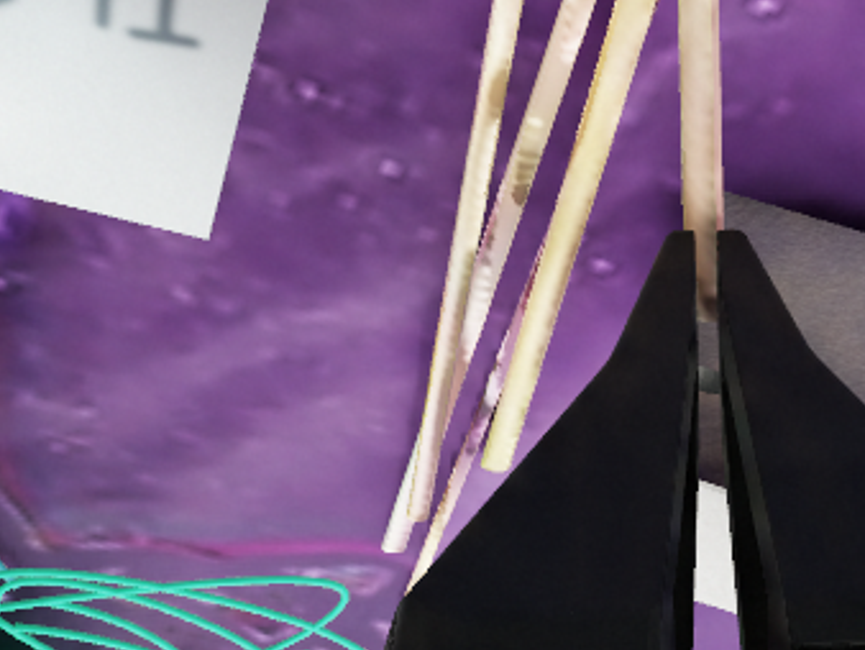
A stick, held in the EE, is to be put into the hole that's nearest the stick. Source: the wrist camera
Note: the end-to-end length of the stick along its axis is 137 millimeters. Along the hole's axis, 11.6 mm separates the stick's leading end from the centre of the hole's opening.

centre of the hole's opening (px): (706, 380)
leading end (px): (705, 314)
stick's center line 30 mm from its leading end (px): (700, 116)
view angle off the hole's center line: 43.1°
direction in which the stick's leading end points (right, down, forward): [-0.01, 0.82, 0.57]
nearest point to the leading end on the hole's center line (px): (722, 318)
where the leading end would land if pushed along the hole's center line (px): (689, 376)
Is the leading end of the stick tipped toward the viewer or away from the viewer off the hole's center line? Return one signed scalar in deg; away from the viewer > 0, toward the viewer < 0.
-1.7
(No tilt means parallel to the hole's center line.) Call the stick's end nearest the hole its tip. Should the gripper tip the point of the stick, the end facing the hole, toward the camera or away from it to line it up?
Away from it
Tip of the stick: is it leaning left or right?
Right.
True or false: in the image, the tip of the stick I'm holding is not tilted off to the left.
True
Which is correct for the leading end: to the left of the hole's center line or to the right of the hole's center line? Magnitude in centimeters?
left, 0.22 cm
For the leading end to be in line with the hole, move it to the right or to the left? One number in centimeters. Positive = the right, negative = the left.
+0.22
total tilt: 11.5°
